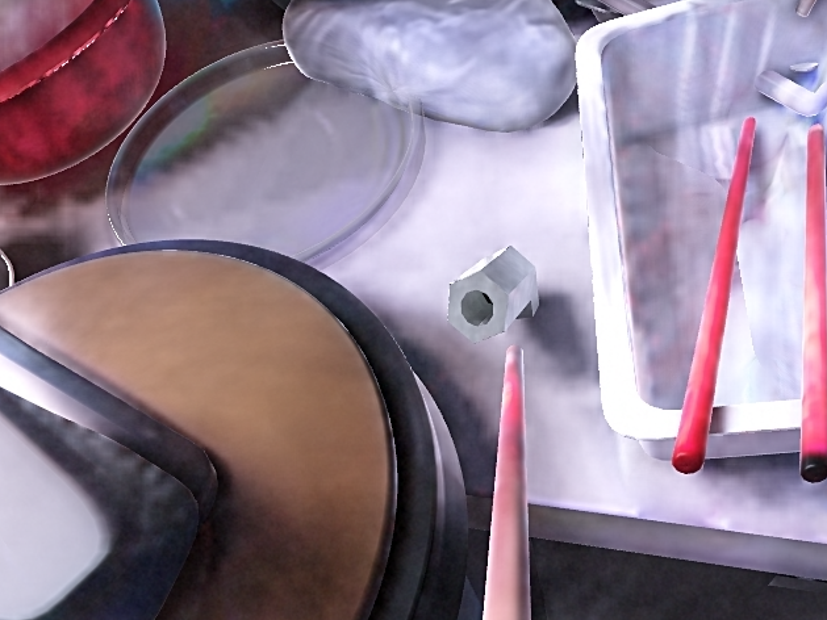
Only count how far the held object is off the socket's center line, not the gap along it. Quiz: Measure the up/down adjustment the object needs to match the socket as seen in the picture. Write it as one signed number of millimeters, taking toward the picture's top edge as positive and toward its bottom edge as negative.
+14 mm
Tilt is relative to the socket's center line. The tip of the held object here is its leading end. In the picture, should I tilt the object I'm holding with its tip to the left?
No
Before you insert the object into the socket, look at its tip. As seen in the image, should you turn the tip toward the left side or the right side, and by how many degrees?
The right side, 12 degrees
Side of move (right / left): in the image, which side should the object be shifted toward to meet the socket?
Left
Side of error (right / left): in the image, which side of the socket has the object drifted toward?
Right
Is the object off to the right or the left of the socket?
It's off to the right.
